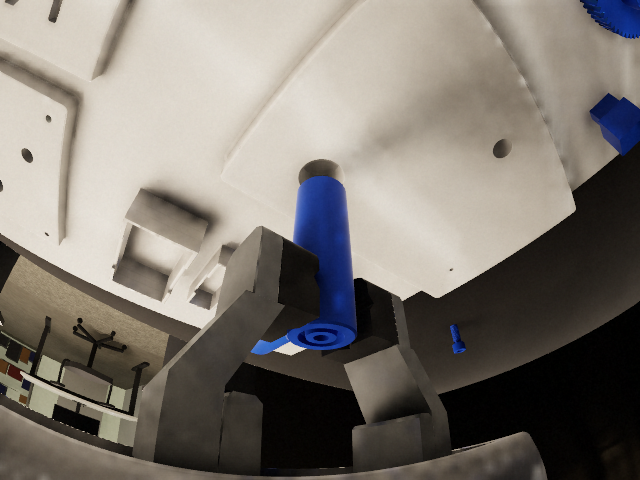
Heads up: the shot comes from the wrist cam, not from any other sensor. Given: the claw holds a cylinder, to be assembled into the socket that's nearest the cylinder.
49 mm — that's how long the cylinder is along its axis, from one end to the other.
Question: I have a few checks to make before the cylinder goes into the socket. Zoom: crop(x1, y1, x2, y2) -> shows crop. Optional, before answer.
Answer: crop(130, 70, 470, 410)
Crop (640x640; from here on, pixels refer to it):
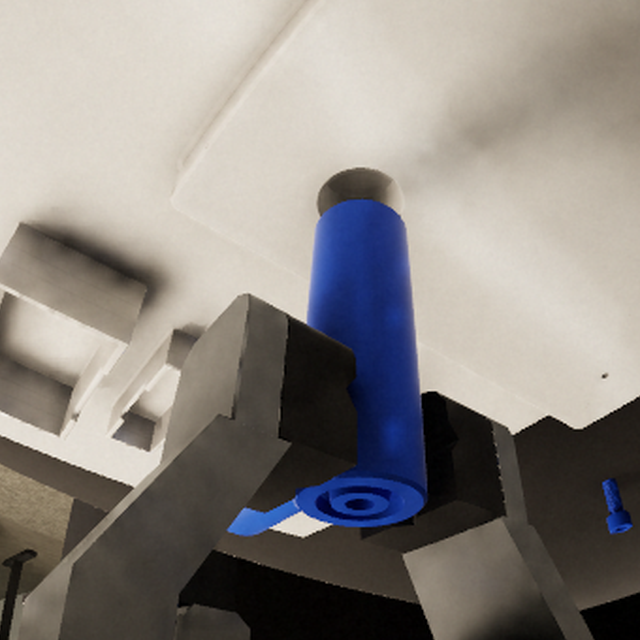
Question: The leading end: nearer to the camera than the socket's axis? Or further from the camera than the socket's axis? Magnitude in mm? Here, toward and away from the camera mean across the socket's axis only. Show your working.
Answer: Leading end at [360, 235], socket at [360, 204]
Gap along the axis ≈ 13.9 mm
Pushed straight in, it lands at [358, 189]
Its miss has a component of 14.6 px nearer to the camera
Scale that way ≈ 4.14 px/mm
Offset = 14.6 / 4.14 = 3.5 mm
Final answer: nearer, 3.5 mm
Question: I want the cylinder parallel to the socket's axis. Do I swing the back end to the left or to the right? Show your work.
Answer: Leading end at [360, 235]
30 mm back along its center line: [360, 374]
If it were straight, that would be at [367, 375]
The difference has a component of 7.1 px to the left
At about 7.29 px/mm, that's 7.1 / 7.29 = 1.0 mm
Its back end leans asin(1.0 / 30) = 2° that way, so its leading end points to the right
Final answer: right
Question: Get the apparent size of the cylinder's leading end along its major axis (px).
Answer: 92 px
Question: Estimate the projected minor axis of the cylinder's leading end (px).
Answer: 71 px
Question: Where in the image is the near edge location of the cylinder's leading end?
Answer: [358, 197]
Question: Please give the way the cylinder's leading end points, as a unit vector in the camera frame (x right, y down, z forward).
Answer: [0.01, -0.74, 0.67]
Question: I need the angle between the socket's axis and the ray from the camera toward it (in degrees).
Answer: 36°
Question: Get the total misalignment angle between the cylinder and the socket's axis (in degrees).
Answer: 2°
